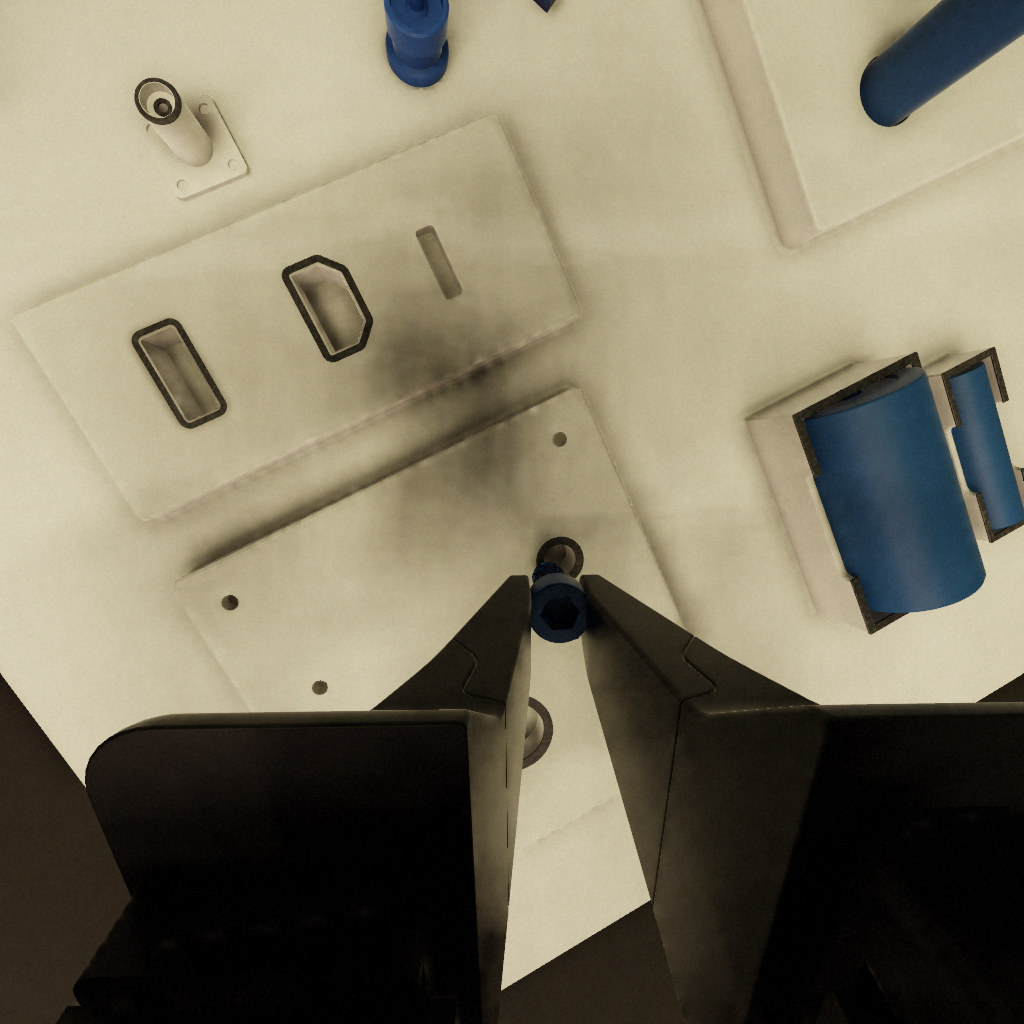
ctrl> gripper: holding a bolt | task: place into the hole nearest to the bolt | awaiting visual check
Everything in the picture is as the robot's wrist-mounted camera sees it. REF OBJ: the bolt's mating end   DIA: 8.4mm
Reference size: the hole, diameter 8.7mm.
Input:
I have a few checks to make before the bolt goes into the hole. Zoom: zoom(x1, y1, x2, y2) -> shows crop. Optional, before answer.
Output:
zoom(480, 480, 620, 620)
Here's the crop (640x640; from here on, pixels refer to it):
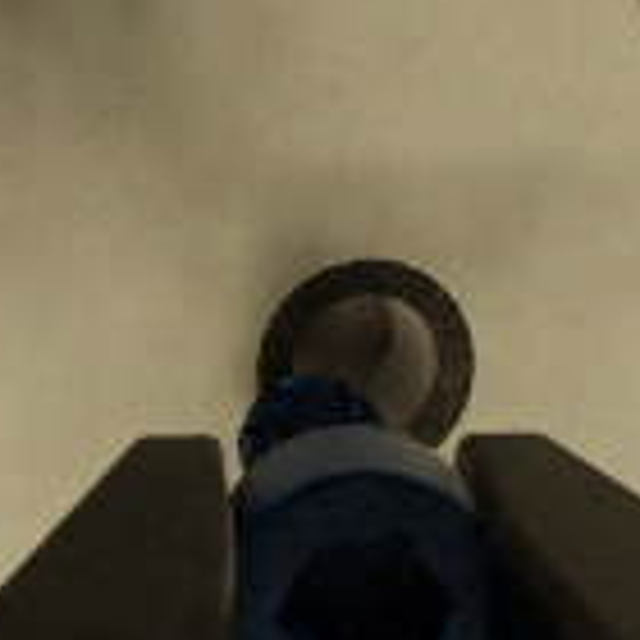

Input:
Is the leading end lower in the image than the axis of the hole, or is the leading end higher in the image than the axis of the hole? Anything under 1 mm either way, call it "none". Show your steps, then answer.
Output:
Leading end at (310, 443), hole at (366, 369)
Gap along the axis ≈ 3.7 mm
Pushed straight in, it lands at (295, 427)
Its miss has a component of 55.2 px toward the bottom of the picture
Scale that way ≈ 16.86 px/mm
Offset = 55.2 / 16.86 = 3.3 mm
Answer: Lower

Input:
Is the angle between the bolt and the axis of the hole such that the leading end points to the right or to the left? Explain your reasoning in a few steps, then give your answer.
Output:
Leading end at (310, 443)
20 mm back along its center line: (342, 547)
If it were straight, that would be at (409, 548)
The difference has a component of 65.7 px to the left
At about 20.34 px/mm, that's 65.7 / 20.34 = 3.2 mm
Its rear end leans asin(3.2 / 20) = 9° that way, so its leading end points to the right
Answer: Right
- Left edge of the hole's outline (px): (292, 372)
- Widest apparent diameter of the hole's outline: 152 px
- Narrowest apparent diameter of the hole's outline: 144 px
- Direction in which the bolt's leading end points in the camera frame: [0.00, -0.12, 0.99]
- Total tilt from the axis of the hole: 9°
